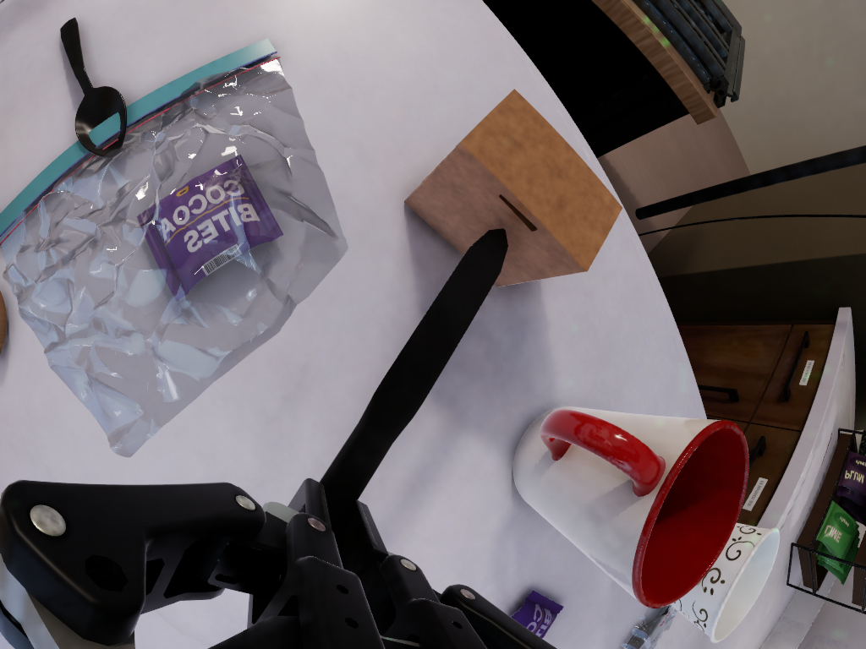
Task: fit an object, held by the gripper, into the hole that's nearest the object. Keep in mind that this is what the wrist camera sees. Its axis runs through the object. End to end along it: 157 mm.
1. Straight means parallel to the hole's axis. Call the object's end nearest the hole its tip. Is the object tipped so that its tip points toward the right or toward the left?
Its tip points toward the left.
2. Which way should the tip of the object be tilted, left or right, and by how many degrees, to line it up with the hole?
Right, 3.9 degrees
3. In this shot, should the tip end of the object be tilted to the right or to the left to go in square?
It should be tilted to the right.
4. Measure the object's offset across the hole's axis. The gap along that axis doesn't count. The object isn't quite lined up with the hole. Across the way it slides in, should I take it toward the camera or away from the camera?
toward
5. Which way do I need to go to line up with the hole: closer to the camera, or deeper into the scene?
Closer to the camera.
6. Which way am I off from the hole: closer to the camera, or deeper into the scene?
Deeper into the scene.
